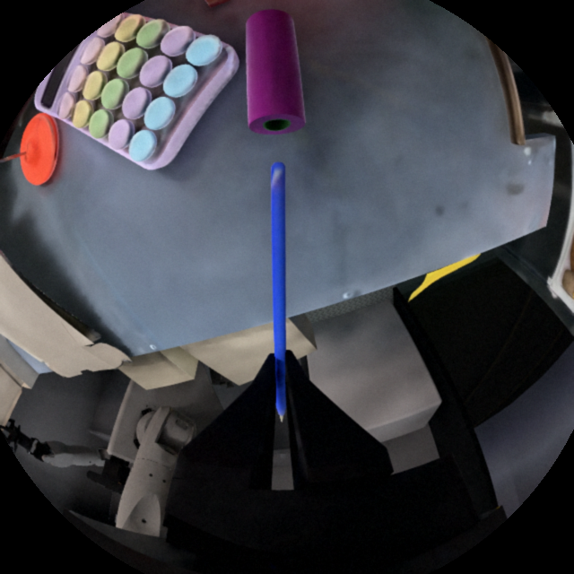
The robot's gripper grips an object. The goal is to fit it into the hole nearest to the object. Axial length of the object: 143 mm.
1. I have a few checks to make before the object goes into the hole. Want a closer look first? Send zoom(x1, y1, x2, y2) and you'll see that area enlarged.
zoom(210, 100, 350, 240)
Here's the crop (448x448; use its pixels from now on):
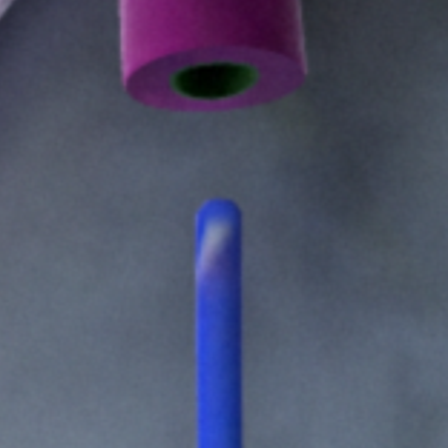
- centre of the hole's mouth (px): [215, 82]
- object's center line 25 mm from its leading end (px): [220, 390]
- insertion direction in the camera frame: [-0.06, -0.94, -0.33]
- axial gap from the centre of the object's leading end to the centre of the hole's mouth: 13 mm
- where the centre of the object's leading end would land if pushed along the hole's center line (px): [213, 110]
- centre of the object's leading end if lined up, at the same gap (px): [222, 180]

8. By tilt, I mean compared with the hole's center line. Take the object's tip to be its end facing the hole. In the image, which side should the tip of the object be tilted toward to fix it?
Left

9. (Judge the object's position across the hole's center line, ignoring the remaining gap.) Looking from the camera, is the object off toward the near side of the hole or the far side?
Far side

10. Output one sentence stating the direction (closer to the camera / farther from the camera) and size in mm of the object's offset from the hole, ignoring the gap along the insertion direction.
The object is 10 mm farther from the camera.

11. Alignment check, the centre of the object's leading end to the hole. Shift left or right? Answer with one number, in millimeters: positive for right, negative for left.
0

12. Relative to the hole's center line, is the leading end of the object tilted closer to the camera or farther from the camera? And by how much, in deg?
farther, 0.9 deg
